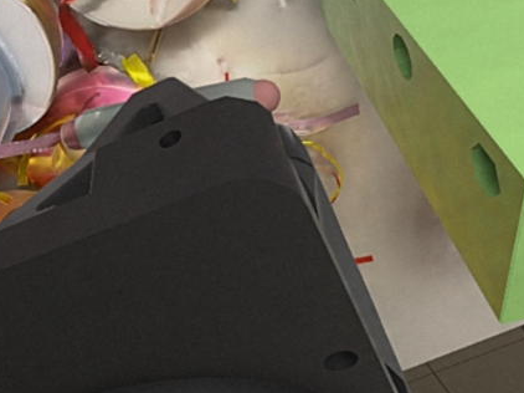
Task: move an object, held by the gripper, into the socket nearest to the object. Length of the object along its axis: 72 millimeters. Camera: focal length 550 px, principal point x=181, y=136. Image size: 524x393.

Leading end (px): x=279, y=93
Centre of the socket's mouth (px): x=402, y=57
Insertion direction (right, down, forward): [0.96, -0.27, -0.12]
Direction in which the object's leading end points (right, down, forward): [0.87, -0.15, -0.47]
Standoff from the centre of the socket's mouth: 32.8 mm
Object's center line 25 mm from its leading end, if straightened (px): x=186, y=120
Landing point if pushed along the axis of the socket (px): x=407, y=56

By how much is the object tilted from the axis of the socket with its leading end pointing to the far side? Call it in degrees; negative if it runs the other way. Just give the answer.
-22

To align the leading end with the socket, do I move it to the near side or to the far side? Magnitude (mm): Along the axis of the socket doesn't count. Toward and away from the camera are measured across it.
3.9 mm to the far side

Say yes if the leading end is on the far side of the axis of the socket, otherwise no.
No

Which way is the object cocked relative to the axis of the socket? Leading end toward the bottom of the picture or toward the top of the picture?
Down
